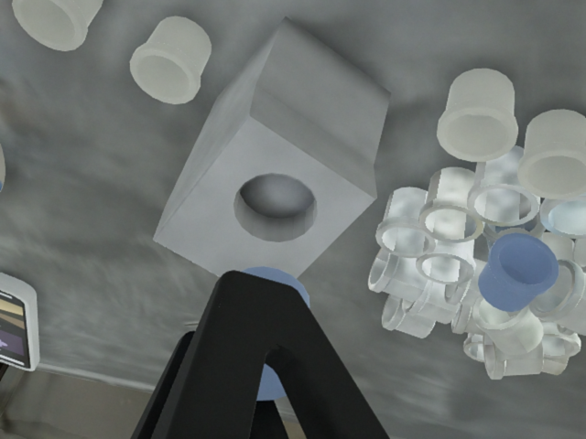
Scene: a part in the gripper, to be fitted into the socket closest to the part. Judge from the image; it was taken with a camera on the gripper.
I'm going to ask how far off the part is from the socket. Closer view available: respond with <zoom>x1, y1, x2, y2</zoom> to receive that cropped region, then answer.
<zoom>150, 70, 450, 370</zoom>
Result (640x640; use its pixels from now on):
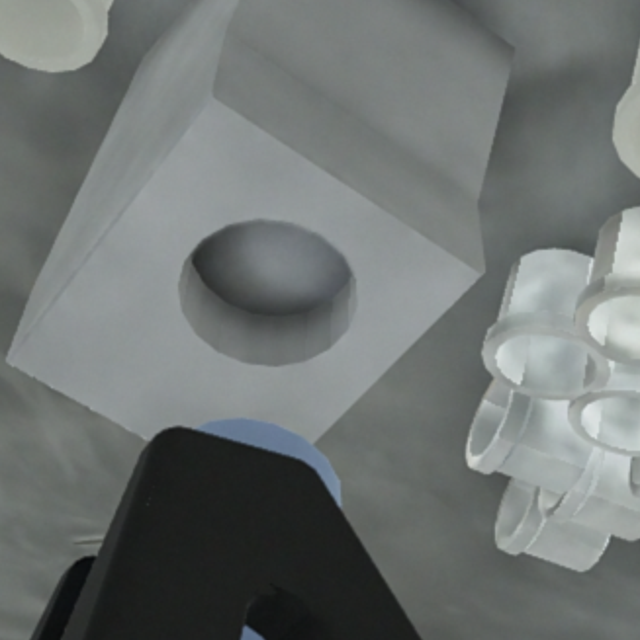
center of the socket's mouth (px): (267,295)
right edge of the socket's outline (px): (357,306)

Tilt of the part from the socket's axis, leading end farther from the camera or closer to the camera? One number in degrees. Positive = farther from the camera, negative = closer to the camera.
0
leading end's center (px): (251,485)
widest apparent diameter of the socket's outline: 181 px
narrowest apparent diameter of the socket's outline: 145 px
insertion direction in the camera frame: [0.04, -0.59, 0.81]
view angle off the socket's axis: 35 deg
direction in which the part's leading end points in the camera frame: [0.15, -0.57, 0.81]
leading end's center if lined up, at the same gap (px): (242,513)
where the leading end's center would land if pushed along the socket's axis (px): (275,270)
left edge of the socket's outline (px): (177,285)

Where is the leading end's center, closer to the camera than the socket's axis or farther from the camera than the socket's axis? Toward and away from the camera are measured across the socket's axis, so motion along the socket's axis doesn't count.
closer

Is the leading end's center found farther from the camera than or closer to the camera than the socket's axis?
closer
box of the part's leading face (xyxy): [163, 413, 341, 552]
